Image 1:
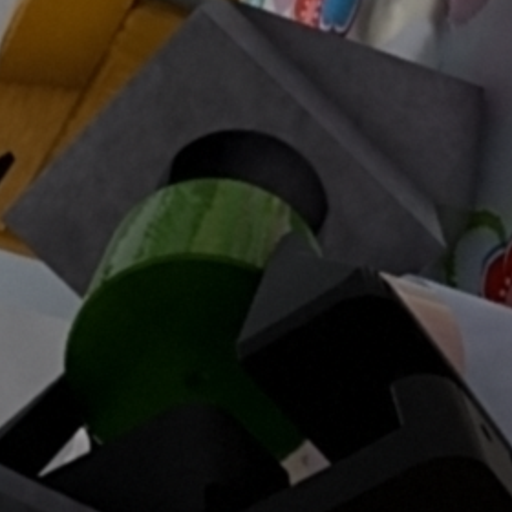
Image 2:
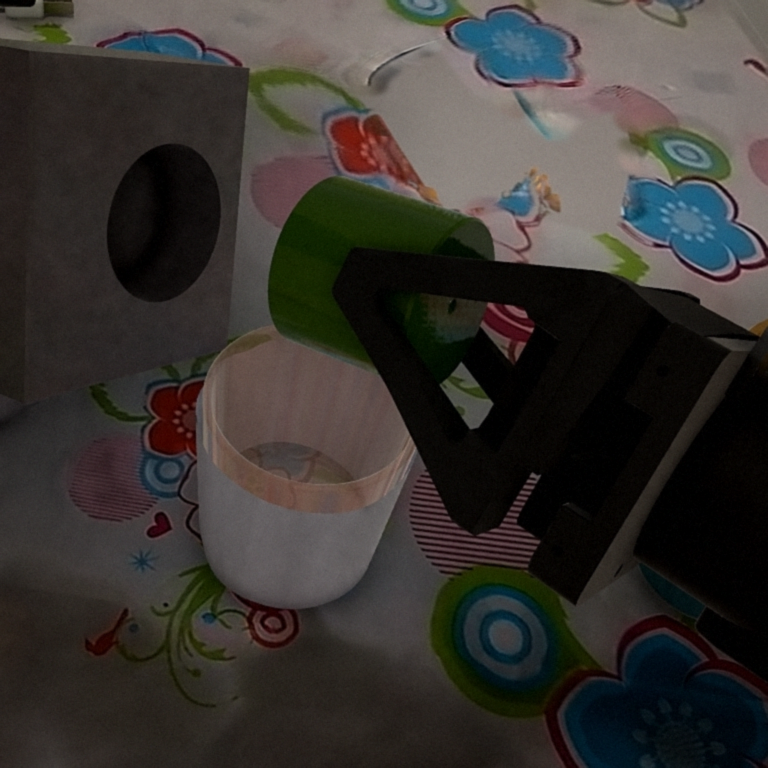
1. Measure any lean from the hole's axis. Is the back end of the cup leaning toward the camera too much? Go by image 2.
No

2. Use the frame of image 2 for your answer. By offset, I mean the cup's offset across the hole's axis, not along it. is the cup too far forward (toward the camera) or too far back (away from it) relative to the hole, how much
too far back, 1.8 mm

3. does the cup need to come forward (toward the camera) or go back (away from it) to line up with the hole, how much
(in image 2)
forward, 1.8 mm

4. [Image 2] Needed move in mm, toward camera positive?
1.8 mm

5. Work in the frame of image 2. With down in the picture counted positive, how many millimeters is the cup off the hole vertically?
-1.5 mm

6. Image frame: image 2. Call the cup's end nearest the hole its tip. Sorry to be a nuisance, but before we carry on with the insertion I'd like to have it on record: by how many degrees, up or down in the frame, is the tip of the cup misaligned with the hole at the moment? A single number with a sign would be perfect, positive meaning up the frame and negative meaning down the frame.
+4°

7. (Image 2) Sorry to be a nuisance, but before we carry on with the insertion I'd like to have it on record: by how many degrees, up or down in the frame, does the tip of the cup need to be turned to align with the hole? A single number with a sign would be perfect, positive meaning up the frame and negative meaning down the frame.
-4°
